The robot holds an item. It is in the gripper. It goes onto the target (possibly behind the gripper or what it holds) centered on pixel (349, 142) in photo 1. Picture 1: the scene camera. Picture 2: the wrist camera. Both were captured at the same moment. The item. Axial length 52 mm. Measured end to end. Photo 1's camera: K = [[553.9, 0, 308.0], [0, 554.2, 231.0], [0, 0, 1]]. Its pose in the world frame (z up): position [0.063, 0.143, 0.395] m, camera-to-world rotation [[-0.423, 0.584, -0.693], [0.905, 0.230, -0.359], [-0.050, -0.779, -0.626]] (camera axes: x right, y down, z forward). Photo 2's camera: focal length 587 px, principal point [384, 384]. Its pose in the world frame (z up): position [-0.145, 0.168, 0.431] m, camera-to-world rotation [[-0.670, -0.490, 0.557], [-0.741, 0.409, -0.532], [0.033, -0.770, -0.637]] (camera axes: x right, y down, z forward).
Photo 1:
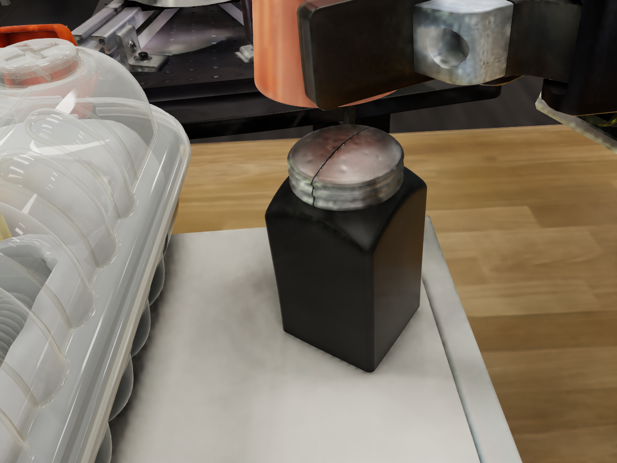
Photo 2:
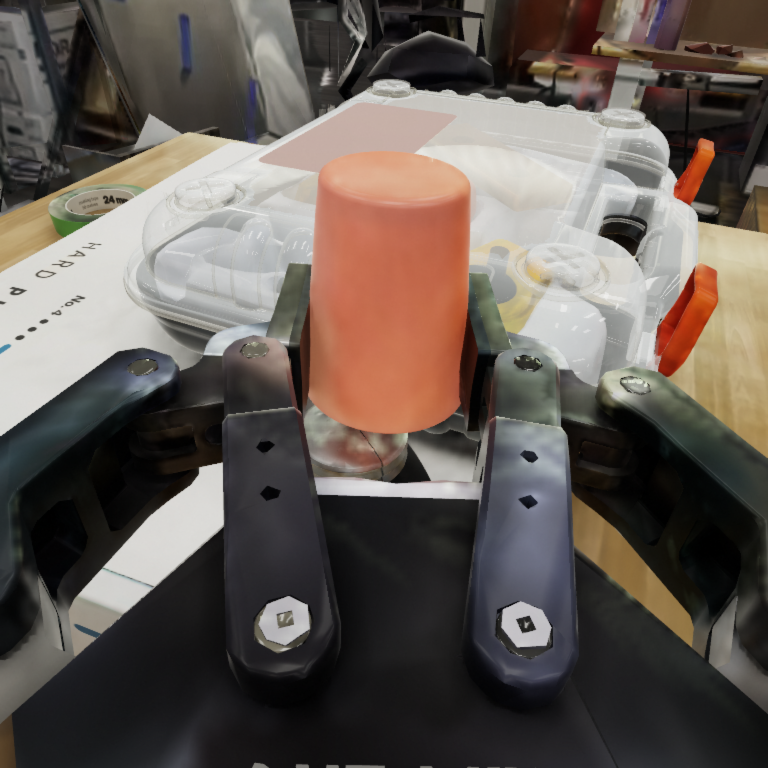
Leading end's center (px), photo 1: [333, 73]
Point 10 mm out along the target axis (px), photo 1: [348, 107]
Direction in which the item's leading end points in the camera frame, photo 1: [0.07, 0.78, 0.63]
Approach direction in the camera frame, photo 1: [0.05, 0.78, 0.63]
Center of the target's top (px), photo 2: [351, 425]
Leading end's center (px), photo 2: [384, 380]
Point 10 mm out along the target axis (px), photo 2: [350, 397]
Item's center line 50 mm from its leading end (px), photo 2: [394, 183]
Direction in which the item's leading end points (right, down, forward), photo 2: [-0.04, 0.78, 0.62]
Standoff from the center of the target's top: 15.8 mm
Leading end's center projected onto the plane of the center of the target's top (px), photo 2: [382, 425]
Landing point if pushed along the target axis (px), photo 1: [334, 129]

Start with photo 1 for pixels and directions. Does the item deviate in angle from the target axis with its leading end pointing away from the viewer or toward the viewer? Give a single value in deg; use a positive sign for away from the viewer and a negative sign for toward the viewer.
0

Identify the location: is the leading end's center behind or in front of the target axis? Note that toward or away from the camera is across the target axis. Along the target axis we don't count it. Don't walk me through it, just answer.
Behind

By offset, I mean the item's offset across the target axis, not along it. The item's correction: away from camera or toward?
Toward the camera.

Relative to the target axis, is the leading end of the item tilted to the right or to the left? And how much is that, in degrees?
Right, 1°

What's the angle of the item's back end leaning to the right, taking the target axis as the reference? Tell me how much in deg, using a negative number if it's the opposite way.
-1
